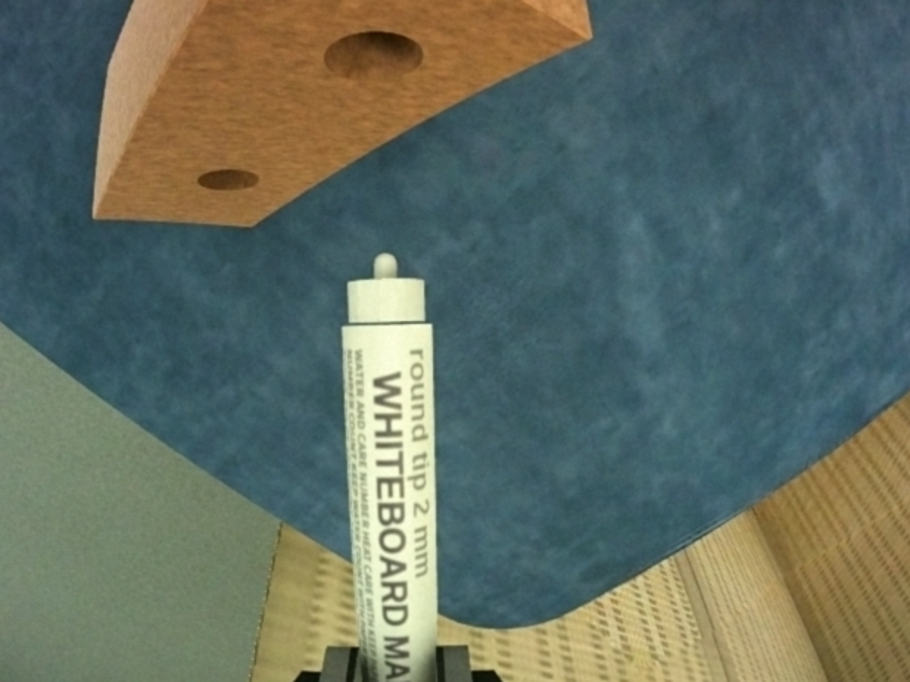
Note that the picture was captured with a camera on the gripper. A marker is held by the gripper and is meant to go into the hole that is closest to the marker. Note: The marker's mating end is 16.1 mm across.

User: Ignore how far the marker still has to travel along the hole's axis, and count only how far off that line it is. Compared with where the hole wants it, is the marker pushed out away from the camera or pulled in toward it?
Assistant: Pushed out
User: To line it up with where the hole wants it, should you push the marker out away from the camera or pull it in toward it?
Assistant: Pull in
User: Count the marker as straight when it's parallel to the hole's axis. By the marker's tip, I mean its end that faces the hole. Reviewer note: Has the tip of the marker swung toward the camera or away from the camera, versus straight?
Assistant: The tip has swung 6° toward the camera.
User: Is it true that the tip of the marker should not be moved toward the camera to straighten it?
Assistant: Yes
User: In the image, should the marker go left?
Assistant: Yes
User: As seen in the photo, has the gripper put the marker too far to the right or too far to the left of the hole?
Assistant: It has put it too far to the right.
